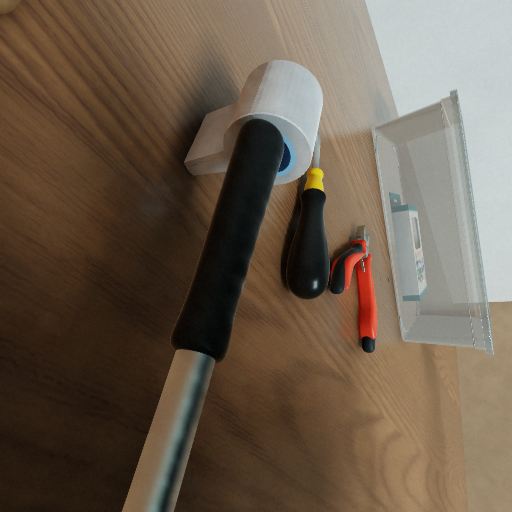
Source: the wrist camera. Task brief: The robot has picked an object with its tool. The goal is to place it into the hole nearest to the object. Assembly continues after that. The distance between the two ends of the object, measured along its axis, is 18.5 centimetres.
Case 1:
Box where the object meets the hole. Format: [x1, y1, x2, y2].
[110, 0, 420, 310]
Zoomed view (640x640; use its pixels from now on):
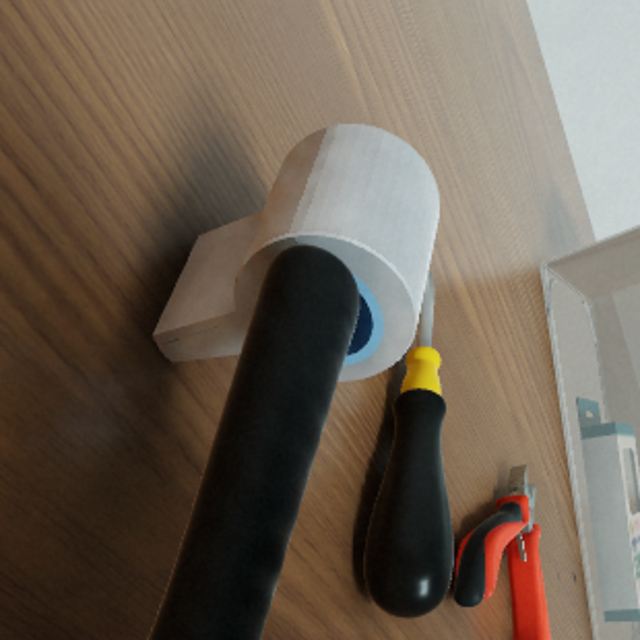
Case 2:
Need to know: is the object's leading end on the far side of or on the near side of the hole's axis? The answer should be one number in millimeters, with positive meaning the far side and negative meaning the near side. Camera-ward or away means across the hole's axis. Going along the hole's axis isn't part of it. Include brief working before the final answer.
Leading end at (317, 278), hole at (323, 315)
Gap along the axis ≈ 0.5 mm
Pushed straight in, it lands at (318, 276)
Its miss has a component of 35.1 px to the near side
Scale that way ≈ 4.22 px/mm
Offset = 35.1 / 4.22 = 8.3 mm
So: -8.3
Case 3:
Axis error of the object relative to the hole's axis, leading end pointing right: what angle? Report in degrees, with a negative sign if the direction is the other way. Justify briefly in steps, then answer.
Leading end at (317, 278)
50 mm back along its center line: (247, 507)
If it were straight, that would be at (246, 502)
The difference has a component of 2.0 px right
At about 6.88 px/mm, that's 2.0 / 6.88 = 0.3 mm
Its back end leans asin(0.3 / 50) = 0° that way
So: 0
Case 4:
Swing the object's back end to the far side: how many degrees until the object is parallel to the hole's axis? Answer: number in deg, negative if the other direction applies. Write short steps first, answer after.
If it were straight, the object would be seen about 40° from end-on
It's seen about 42° from end-on
Its back end leans 42 - 40 = 2° to the far side, so its leading end points to the near side
So: -2
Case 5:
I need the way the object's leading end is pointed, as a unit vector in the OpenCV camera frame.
[0.22, -0.84, 0.50]
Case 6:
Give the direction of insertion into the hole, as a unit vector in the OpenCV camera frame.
[0.22, -0.82, 0.52]
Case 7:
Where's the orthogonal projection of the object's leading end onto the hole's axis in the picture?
(322, 317)
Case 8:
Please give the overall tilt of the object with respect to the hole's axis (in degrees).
1°
